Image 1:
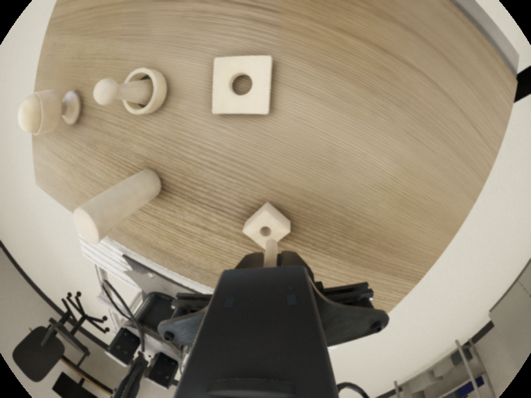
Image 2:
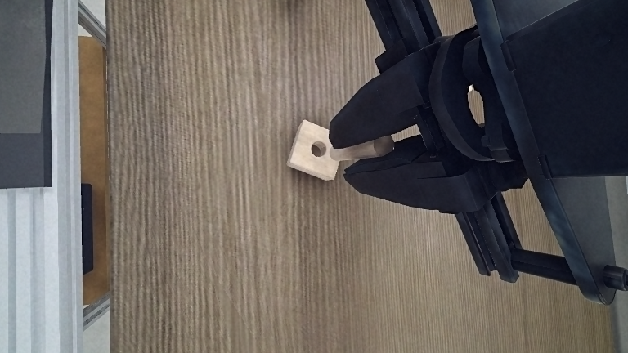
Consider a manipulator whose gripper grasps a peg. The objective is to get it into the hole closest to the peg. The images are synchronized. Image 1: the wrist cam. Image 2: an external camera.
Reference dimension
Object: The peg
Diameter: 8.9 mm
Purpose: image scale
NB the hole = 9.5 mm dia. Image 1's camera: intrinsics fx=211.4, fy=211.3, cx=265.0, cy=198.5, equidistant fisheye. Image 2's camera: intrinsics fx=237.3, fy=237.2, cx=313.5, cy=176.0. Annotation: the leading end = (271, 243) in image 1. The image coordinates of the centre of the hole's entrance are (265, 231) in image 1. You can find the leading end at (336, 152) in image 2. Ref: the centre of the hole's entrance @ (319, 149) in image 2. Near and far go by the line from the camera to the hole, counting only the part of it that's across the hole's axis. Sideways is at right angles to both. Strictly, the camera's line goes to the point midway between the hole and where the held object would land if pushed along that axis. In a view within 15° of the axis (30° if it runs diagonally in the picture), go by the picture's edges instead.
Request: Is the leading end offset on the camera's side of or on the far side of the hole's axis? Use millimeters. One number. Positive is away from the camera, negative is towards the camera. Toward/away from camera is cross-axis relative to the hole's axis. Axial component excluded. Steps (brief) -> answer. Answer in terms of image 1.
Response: Image 1: leading end at (271, 243), hole at (265, 231)
Image 2: leading end at (336, 152), hole at (319, 149)
Let g be the gap along the axis, d the offset away from image 1's camera, and s the offset to the right in image 1
s ≈ 6.2 mm
In image 1 it looks 7.8 mm out along the axis: 0.55 g + 0.84 d - 0.03 s = 7.8
In image 2 it looks 7.0 mm out along the axis: 0.31 g - 0.91 d - 0.26 s = 7.0
Solving: g = 19.1 mm, d = -3.0 mm
Answer: -3.0
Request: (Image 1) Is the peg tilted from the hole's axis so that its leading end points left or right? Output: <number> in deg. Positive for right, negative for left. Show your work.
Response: Leading end at (271, 243)
20 mm back along its center line: (271, 260)
If it were straight, that would be at (269, 260)
The difference has a component of 2.6 px right
At about 1.46 px/mm, that's 2.6 / 1.46 = 1.8 mm
Its back end leans asin(1.8 / 20) = 5° that way, so its leading end points left
Answer: -5
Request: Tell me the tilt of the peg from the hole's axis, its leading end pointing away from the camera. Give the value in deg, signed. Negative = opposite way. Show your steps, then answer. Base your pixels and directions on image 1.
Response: Leading end at (271, 243)
20 mm back along its center line: (271, 260)
If it were straight, that would be at (269, 260)
The difference has a component of 0.3 px towards the camera
At about 1.1 px/mm, that's 0.3 / 1.1 = 0.3 mm
Its back end leans asin(0.3 / 20) = 1° that way, so its leading end points away from the camera
Answer: 1
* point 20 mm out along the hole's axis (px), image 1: (262, 245)
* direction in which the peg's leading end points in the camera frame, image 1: [0.01, -0.40, 0.92]
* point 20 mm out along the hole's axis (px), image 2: (328, 142)
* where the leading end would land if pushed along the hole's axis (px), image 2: (326, 157)
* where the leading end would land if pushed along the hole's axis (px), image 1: (273, 230)
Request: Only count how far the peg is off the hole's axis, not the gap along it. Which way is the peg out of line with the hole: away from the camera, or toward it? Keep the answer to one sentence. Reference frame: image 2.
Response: It is out of line away from the camera.
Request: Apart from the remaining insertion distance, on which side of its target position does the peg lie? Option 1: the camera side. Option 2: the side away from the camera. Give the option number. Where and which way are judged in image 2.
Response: 2
